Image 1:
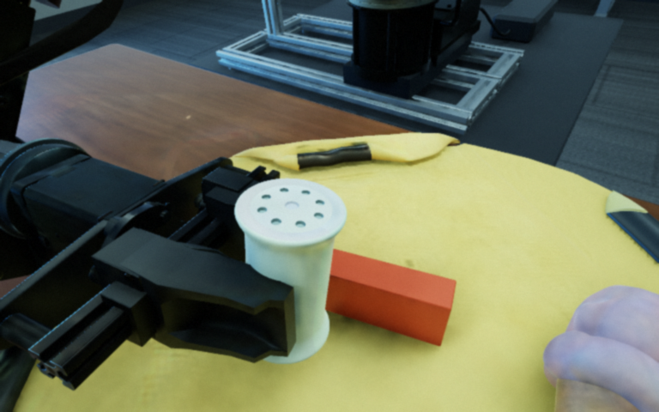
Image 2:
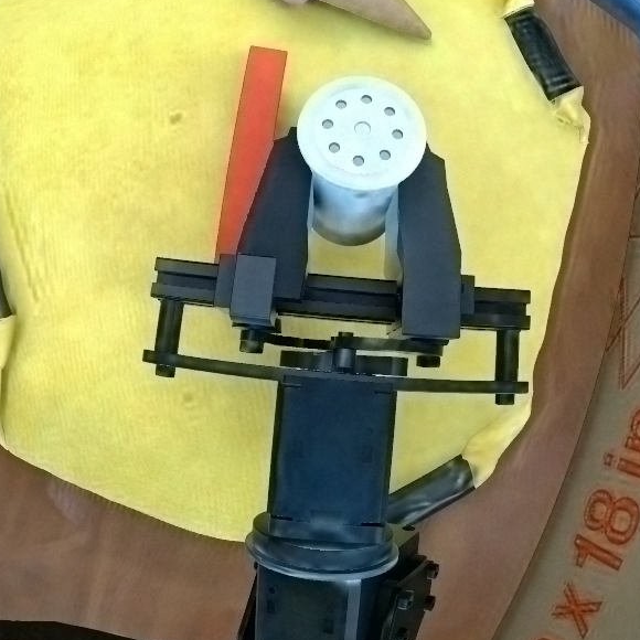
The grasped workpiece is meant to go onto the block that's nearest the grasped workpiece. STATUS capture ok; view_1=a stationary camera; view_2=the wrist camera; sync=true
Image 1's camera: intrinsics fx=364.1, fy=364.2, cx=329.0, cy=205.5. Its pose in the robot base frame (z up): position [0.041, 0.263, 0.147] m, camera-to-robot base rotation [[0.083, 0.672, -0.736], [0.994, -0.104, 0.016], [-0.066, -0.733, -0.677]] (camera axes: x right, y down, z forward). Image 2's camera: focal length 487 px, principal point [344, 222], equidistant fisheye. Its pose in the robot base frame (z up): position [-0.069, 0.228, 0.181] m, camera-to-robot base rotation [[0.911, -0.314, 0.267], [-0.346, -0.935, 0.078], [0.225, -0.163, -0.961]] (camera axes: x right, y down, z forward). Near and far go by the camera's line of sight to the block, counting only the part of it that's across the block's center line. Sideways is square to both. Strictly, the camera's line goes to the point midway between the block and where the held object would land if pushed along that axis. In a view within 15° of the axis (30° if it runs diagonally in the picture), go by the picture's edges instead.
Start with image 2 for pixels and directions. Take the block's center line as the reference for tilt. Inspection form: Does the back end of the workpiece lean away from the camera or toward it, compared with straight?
The back end leans 2° away from the camera.
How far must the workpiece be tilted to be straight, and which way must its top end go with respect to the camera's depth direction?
2 degrees, top end toward the camera
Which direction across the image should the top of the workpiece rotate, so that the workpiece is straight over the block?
Right
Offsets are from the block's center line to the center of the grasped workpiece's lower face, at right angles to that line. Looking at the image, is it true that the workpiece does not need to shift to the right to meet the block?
Yes
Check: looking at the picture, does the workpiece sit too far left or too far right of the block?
Too far right
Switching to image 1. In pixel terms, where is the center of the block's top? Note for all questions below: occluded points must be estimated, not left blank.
[342, 263]
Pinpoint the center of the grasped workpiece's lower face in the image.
[285, 325]
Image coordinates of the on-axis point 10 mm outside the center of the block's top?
[340, 247]
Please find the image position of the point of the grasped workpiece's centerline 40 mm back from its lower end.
[290, 234]
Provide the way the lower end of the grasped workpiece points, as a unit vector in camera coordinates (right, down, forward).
[-0.10, 0.82, 0.57]
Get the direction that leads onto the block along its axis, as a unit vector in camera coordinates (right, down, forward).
[0.07, 0.73, 0.68]
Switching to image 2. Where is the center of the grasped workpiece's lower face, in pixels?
[350, 201]
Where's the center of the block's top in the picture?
[249, 164]
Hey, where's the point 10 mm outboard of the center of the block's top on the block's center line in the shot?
[250, 155]
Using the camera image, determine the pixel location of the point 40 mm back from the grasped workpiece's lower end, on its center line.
[359, 147]
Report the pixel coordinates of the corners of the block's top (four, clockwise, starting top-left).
[250, 44], [288, 50], [253, 304], [208, 298]
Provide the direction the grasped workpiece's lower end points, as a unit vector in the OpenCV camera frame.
[-0.05, 0.29, 0.96]
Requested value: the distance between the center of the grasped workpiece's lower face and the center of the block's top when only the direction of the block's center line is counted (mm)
3.3 mm
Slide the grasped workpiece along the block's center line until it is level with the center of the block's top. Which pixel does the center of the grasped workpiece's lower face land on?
[347, 203]
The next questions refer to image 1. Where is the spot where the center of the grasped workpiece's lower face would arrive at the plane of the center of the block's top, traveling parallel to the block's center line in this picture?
[287, 329]
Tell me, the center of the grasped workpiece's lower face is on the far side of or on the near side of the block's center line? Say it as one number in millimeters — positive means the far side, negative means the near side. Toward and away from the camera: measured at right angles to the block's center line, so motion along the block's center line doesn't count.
-24.4
